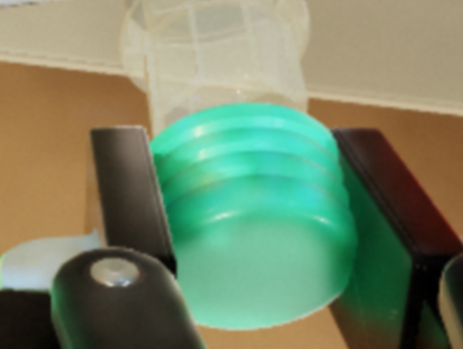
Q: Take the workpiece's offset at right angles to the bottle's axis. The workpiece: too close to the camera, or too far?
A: Too far
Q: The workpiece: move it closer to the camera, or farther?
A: Closer
